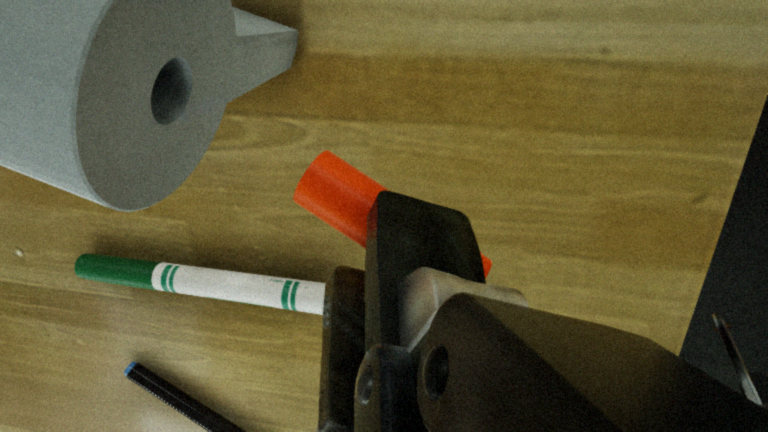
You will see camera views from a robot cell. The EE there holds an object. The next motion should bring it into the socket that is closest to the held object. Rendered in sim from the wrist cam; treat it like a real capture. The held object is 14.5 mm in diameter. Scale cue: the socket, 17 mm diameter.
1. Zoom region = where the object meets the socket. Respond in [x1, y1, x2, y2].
[110, 0, 500, 390]
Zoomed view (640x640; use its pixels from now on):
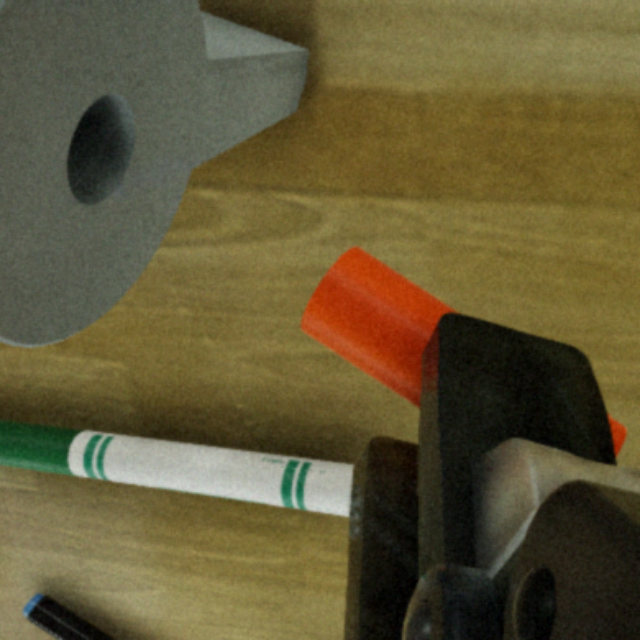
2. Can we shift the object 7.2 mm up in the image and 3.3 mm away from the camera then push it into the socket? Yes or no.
No. Tilt the object's rear end 13° up in the image, pivoting on its leading end. Then make that move, and guide it straight in.
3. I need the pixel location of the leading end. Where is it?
(329, 288)
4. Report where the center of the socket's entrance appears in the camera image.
(103, 150)
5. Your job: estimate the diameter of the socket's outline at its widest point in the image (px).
114 px
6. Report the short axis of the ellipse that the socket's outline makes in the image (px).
62 px
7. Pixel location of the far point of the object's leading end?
(340, 290)
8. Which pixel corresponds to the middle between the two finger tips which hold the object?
(473, 411)
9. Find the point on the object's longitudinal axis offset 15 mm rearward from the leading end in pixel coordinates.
(416, 345)
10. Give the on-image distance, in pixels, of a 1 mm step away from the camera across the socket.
3.7
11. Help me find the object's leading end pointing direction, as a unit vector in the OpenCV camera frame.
[-0.83, -0.55, 0.05]
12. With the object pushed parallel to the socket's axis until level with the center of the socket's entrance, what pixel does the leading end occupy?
(75, 192)
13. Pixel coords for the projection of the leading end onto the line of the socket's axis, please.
(351, 243)
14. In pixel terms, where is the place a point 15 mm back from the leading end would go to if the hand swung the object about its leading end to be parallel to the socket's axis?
(427, 325)
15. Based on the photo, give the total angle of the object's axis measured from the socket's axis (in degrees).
13°
